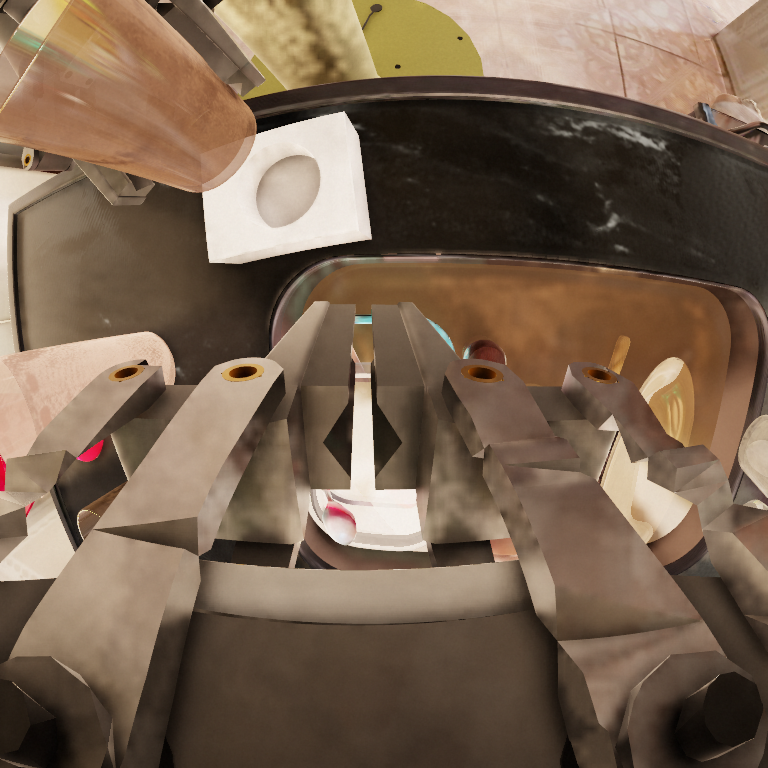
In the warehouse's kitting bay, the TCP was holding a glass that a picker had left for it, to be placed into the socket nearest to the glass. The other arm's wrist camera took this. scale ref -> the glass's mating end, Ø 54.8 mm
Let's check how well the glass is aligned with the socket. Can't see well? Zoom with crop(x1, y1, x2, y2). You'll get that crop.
crop(50, 10, 400, 360)
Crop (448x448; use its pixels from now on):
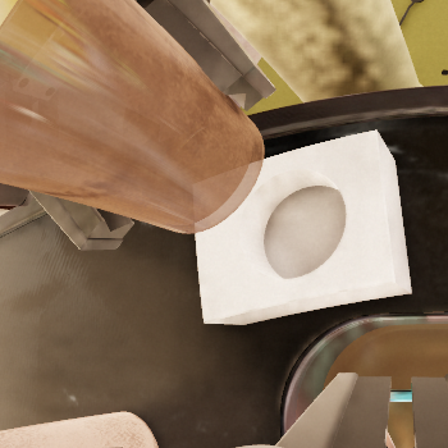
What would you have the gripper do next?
Tilt the glass's rear end 4.8 deg to the right and 7.8 deg toward the bottom of the picture, pivoting on its leading end. Shift the glass 10 mm to the right and 9 mm toward the bottom of the picture. Then guide it straight in.
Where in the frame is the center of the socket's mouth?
(290, 222)
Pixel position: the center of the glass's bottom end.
(210, 174)
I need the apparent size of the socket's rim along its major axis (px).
116
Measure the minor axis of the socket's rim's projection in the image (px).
99
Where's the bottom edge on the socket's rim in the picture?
(289, 278)
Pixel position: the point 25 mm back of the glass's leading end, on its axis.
(169, 149)
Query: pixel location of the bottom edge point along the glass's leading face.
(201, 233)
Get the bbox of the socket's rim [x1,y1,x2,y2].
[239, 169, 346, 279]
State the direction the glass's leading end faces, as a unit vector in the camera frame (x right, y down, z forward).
[0.22, -0.13, 0.97]
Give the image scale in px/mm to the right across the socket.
1.9
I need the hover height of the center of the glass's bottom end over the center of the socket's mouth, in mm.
58
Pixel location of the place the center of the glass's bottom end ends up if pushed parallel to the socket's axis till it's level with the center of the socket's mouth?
(272, 208)
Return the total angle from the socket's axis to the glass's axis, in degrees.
9.2
